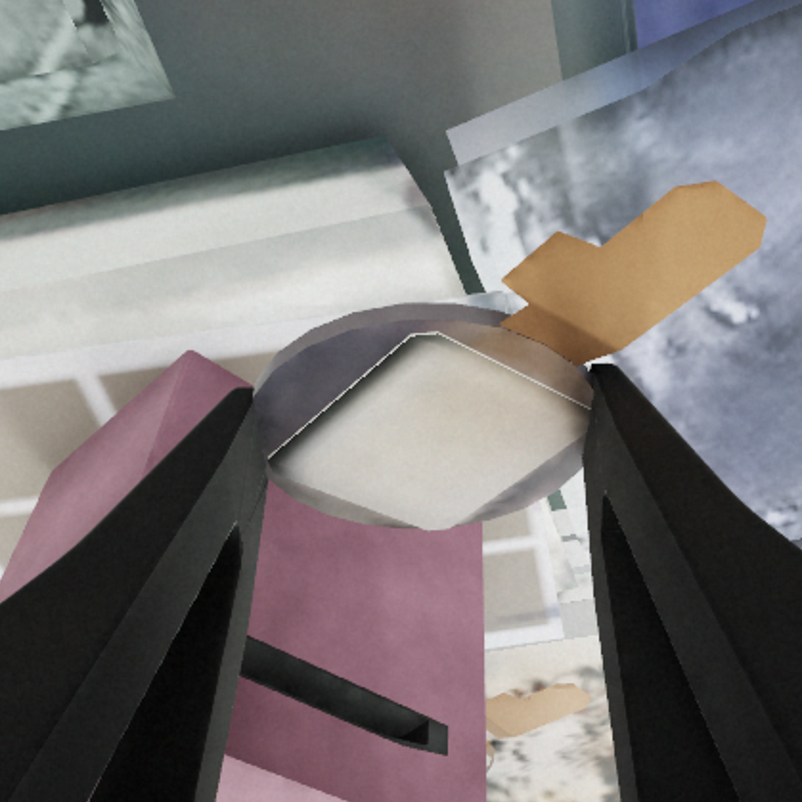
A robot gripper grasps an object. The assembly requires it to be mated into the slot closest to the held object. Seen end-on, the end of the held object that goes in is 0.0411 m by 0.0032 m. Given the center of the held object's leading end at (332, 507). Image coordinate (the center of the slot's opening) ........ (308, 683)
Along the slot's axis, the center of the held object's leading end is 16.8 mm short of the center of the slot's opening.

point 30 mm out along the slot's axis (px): (470, 575)

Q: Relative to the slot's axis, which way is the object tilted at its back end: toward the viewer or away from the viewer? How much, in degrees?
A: 10° toward

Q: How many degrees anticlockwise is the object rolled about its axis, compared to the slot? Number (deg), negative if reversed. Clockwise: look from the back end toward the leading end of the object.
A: 5
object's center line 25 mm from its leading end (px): (448, 415)

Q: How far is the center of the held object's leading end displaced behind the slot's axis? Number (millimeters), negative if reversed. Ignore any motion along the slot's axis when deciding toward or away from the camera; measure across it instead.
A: 0.5
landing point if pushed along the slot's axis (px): (250, 568)
